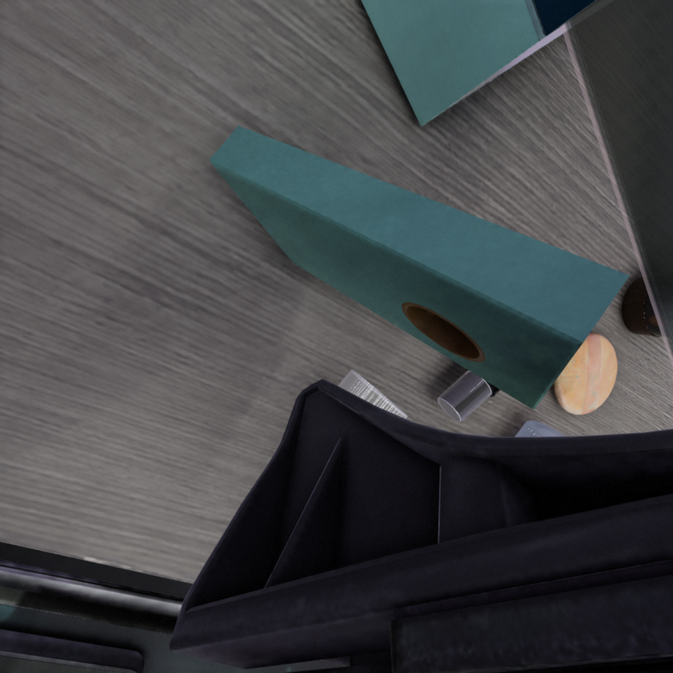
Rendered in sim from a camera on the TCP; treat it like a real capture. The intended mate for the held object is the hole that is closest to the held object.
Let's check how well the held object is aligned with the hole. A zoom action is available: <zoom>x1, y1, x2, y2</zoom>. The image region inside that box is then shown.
<zoom>310, 190, 520, 400</zoom>
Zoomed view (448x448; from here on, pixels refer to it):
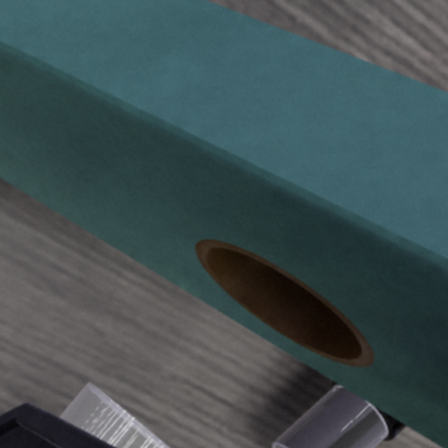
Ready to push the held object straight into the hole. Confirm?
Not yet. Swing the held object's tail end 3 deg right and 3 deg closer to the camera, pivoting on its leading end. Shift the held object 4.9 mm right and 8.9 mm closer to the camera. Then slide it straight in.
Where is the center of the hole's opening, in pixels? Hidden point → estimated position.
[280, 304]
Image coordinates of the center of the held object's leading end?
[148, 430]
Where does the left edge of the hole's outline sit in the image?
[205, 253]
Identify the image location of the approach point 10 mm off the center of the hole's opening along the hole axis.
[243, 353]
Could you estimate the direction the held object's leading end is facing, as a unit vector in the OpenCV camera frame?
[0.64, -0.77, 0.02]
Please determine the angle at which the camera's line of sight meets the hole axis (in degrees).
75
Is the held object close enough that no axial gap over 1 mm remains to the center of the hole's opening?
no
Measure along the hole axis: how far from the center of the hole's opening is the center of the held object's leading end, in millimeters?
28.4 mm
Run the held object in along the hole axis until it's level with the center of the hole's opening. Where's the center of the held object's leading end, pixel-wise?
[247, 298]
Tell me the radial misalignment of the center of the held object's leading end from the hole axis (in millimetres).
10.2
